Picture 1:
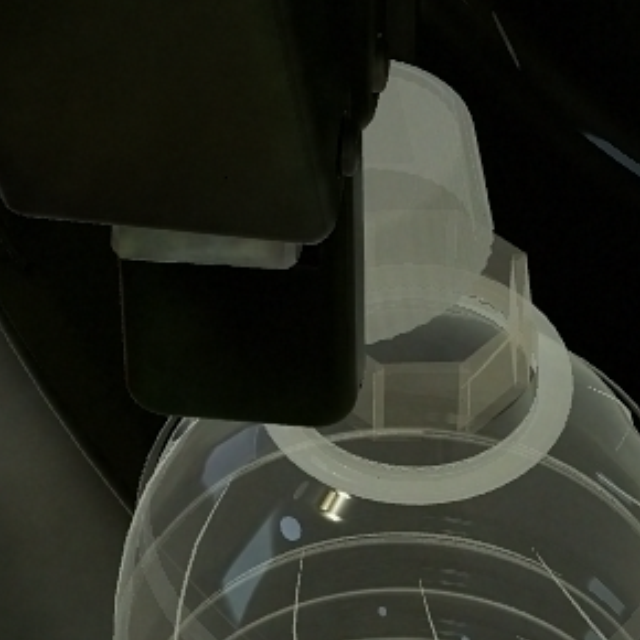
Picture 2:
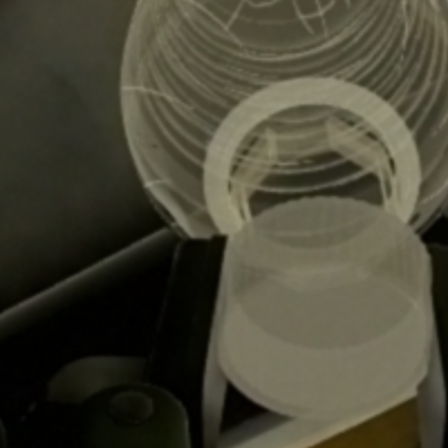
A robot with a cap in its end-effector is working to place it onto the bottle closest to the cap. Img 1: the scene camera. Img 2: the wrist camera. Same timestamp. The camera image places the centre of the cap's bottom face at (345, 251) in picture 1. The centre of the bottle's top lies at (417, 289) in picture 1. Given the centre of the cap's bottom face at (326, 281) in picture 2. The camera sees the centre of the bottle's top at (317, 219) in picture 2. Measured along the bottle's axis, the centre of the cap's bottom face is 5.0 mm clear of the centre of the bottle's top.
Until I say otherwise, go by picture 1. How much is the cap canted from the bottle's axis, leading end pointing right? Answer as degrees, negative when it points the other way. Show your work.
Leading end at (345, 251)
10 mm back along its center line: (329, 171)
If it were straight, that would be at (345, 177)
The difference has a component of 16.8 px left
At about 10.53 px/mm, that's 16.8 / 10.53 = 1.6 mm
Its tail end leans asin(1.6 / 10) = 9° that way, so its leading end points right
Answer: 9
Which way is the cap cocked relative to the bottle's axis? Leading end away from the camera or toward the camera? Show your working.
Leading end at (345, 251)
10 mm back along its center line: (329, 171)
If it were straight, that would be at (345, 177)
The difference has a component of 7.4 px away from the camera
At about 7.34 px/mm, that's 7.4 / 7.34 = 1.0 mm
Its tail end leans asin(1.0 / 10) = 6° that way, so its leading end points toward the camera
Answer: Toward
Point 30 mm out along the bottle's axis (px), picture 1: (423, 62)
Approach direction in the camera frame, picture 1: [-0.03, 0.69, 0.73]
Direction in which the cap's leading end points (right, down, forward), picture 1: [0.13, 0.75, 0.65]
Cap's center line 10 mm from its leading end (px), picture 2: (325, 330)
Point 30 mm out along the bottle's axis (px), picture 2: (336, 336)
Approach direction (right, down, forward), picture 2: [-0.07, -0.27, 0.96]
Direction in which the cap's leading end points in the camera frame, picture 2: [0.01, -0.43, 0.90]
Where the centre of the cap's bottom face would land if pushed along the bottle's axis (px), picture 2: (323, 263)
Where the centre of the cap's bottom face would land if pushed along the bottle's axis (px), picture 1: (344, 287)
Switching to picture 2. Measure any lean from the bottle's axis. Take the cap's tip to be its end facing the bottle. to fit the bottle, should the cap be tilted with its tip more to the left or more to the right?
left
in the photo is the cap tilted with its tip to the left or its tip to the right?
right
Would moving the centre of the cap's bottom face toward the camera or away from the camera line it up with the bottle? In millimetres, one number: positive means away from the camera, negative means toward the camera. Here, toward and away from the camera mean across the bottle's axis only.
-7.1
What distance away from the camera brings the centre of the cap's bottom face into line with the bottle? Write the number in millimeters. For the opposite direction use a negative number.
-7.1
